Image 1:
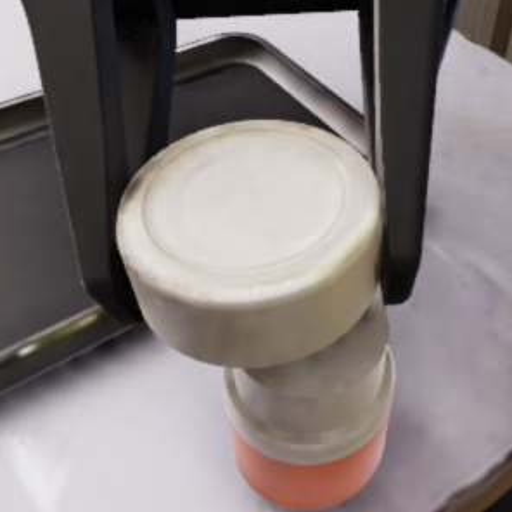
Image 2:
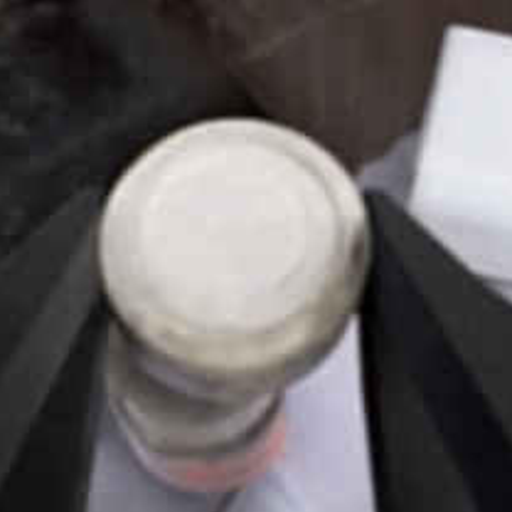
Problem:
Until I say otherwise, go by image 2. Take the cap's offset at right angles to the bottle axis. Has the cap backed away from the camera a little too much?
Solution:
Yes
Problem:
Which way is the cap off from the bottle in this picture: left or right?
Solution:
right
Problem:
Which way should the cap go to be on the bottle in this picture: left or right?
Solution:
left
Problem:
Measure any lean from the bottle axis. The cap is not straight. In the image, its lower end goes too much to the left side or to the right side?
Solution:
left
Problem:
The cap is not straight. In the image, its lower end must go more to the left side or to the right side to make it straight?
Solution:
right
